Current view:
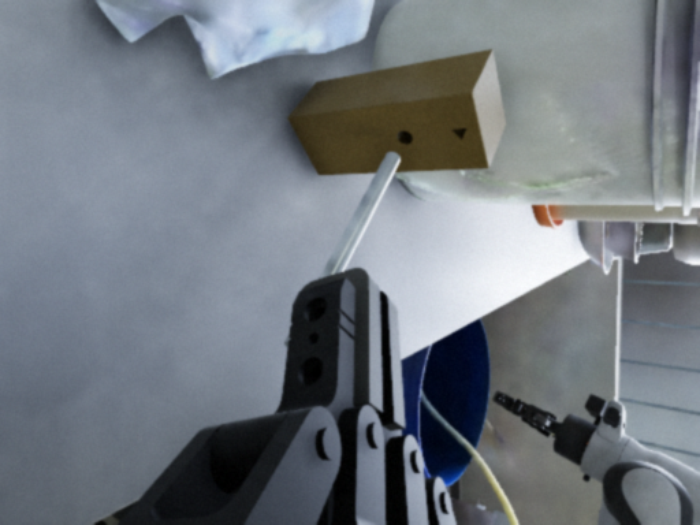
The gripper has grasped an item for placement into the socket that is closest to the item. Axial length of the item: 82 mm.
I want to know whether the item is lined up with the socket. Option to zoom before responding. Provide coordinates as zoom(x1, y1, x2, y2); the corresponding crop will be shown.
zoom(330, 110, 470, 250)
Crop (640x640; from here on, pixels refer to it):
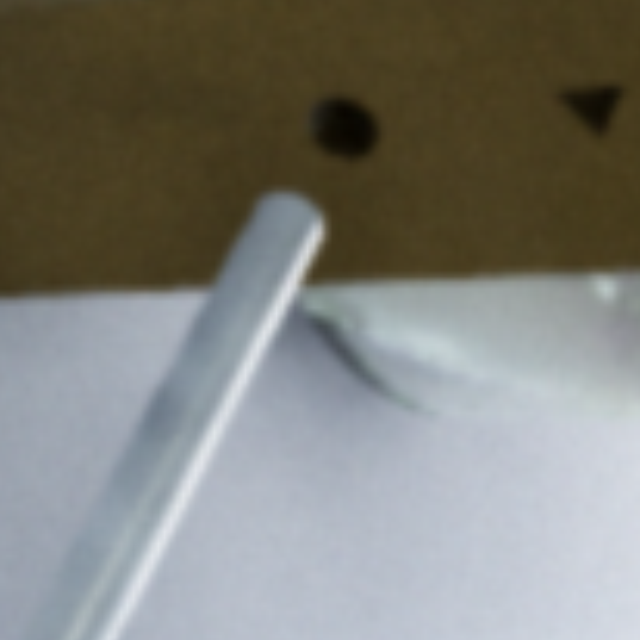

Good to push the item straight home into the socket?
Yes. It's lined up and straight, so push it straight in.
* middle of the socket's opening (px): (342, 128)
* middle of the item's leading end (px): (289, 220)
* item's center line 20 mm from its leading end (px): (201, 387)
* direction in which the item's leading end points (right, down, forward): [0.39, -0.76, 0.52]
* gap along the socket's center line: 12 mm
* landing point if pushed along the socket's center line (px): (339, 131)
